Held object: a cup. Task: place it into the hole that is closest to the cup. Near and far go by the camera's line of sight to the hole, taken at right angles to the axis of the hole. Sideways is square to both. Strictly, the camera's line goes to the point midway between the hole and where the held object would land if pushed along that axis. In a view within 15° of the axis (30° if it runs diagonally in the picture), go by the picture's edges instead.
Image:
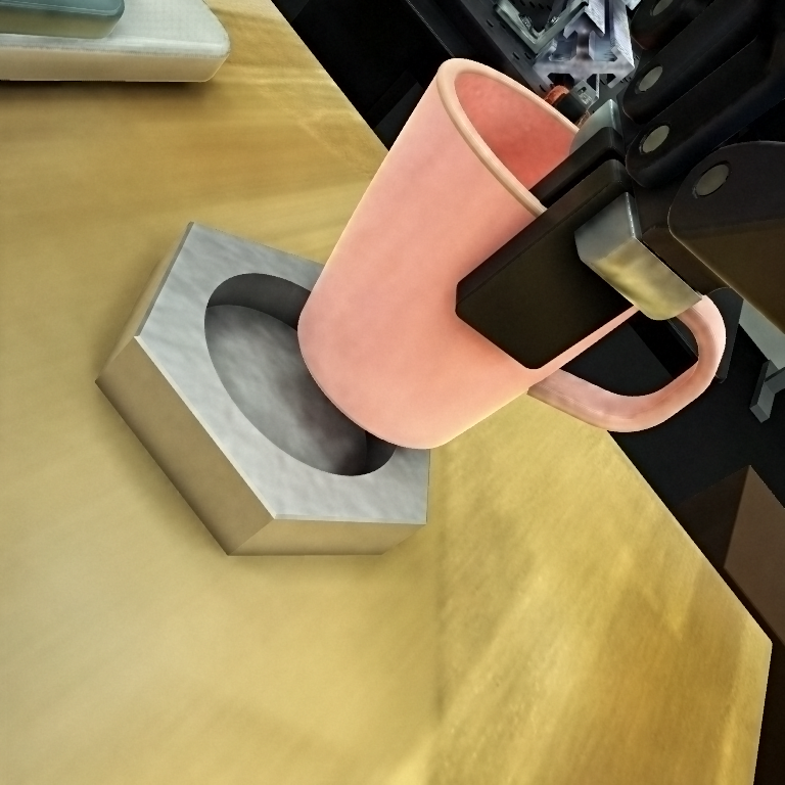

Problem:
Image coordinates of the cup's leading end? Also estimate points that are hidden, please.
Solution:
[378, 372]
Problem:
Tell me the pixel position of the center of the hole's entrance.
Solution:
[309, 370]
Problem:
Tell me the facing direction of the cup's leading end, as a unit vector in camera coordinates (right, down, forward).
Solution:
[-0.58, 0.61, 0.54]
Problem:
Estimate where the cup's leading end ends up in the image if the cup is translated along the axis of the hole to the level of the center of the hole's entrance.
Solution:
[368, 381]
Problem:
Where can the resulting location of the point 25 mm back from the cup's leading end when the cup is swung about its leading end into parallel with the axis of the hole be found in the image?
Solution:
[450, 311]
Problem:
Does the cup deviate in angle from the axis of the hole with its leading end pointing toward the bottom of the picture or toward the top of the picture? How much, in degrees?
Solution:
6° down
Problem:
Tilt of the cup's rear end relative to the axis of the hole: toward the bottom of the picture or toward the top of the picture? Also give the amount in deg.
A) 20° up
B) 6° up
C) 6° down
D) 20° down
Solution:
B
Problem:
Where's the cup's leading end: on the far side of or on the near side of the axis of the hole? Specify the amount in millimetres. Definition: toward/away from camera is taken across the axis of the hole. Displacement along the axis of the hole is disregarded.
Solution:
16 mm to the far side
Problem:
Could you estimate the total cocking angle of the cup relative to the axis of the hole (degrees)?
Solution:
6
